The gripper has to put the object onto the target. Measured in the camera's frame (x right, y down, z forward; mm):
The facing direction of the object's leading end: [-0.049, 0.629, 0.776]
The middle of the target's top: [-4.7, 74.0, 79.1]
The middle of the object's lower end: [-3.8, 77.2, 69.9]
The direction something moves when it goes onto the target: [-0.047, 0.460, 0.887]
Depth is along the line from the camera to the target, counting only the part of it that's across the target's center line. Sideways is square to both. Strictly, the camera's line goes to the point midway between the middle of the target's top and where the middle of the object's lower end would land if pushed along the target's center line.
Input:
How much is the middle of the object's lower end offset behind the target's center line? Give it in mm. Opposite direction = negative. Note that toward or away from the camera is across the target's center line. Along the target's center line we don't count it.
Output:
7.1
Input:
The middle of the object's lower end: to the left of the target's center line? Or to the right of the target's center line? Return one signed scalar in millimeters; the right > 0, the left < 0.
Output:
0.5
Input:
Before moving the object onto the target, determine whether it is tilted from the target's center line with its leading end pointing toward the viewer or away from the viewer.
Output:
Away
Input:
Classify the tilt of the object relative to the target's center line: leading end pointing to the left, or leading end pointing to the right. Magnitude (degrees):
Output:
0 degrees
